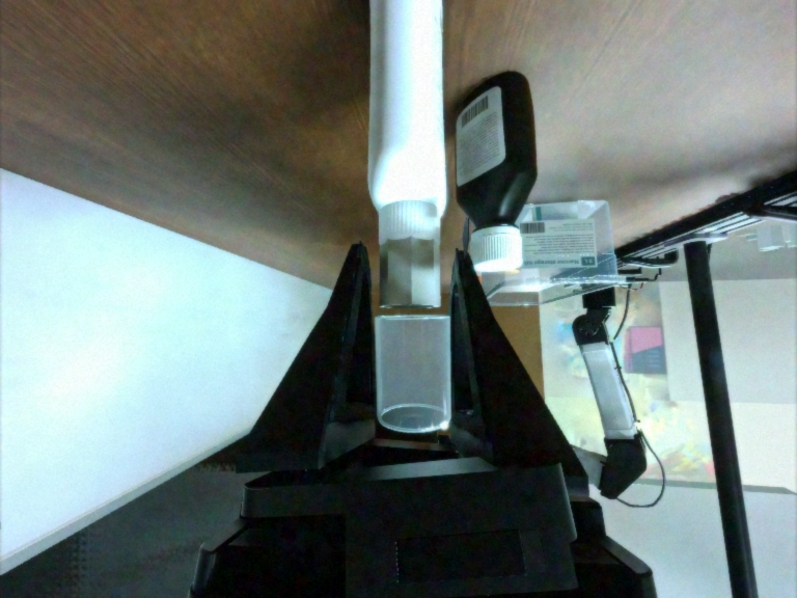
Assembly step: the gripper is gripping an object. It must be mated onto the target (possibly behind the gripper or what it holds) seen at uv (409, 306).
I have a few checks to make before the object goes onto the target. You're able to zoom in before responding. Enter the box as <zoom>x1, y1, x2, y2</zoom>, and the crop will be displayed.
<zoom>290, 290, 480, 480</zoom>
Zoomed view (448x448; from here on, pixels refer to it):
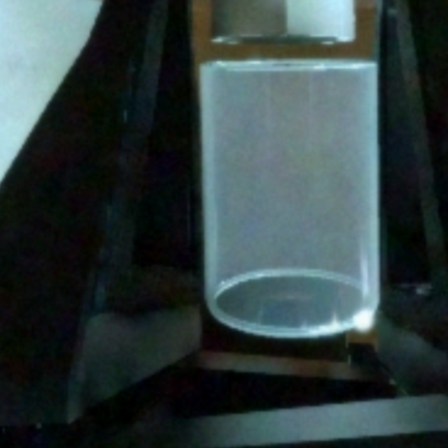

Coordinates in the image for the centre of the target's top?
(282, 39)

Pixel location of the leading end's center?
(287, 62)

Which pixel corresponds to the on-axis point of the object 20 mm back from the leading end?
(289, 176)

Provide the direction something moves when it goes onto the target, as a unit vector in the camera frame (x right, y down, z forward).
[0.00, -1.00, 0.10]

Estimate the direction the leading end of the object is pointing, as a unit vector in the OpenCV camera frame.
[-0.02, -1.00, 0.03]

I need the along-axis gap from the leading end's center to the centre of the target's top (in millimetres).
4 mm

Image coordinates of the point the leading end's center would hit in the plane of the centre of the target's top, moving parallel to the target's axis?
(287, 39)

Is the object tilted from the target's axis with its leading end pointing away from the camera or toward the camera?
Toward

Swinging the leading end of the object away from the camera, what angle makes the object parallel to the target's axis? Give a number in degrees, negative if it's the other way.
4

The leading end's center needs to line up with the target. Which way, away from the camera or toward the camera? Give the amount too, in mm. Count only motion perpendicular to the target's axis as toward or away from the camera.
Unclear from this view: somewhere between 15 mm toward and 10 mm away. I'd look again from closer, or from another side.

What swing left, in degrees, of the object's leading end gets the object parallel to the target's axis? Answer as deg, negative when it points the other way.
-1

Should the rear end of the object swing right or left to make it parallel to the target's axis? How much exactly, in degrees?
Left, 1°
